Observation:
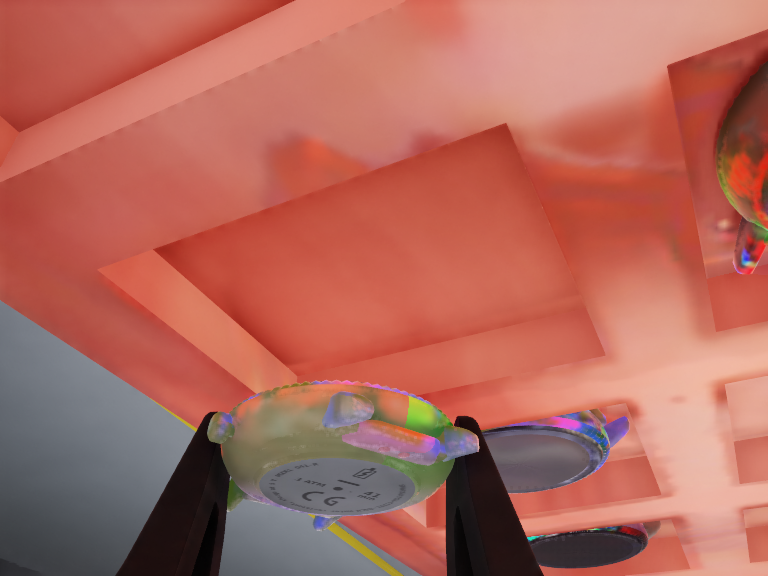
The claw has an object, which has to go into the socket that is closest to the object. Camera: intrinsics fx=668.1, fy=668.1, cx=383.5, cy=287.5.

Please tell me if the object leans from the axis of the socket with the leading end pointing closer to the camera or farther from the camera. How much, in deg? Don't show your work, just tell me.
0°

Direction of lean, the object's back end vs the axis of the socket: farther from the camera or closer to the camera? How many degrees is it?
0°

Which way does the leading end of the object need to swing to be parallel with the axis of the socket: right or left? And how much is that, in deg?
Right, 1°

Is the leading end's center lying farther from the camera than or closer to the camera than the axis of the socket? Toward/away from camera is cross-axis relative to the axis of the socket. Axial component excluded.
Farther
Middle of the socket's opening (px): [369, 315]
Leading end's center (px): [340, 431]
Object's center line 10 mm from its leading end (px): [337, 483]
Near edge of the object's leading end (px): [341, 373]
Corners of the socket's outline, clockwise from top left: [93, 268], [508, 120], [607, 355], [293, 422]
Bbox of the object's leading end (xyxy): [224, 373, 454, 475]
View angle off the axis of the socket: 55°
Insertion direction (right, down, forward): [0.02, -0.79, 0.61]
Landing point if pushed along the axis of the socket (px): [343, 378]
